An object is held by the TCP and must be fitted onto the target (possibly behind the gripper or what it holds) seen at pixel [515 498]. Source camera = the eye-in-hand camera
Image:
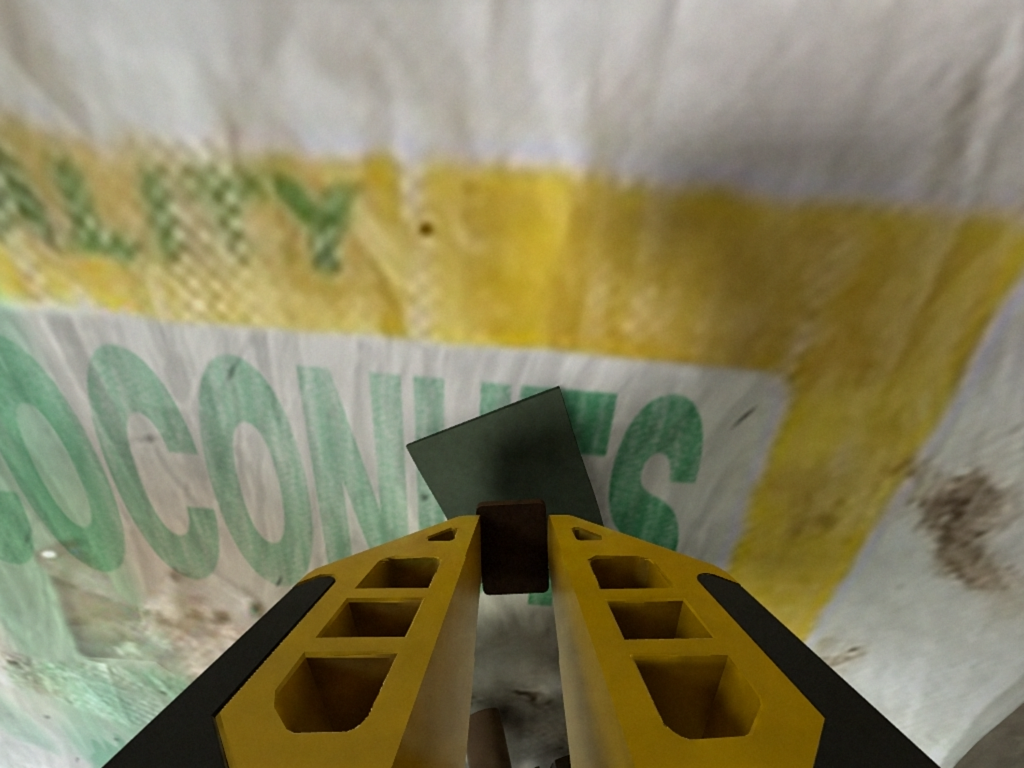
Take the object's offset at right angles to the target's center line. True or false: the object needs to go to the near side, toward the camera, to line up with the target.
False
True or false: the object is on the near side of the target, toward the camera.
True
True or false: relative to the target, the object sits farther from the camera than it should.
False
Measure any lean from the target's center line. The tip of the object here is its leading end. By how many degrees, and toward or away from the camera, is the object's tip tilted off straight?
10 degrees, away from the camera.
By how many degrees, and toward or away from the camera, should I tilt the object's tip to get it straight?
10 degrees, toward the camera.
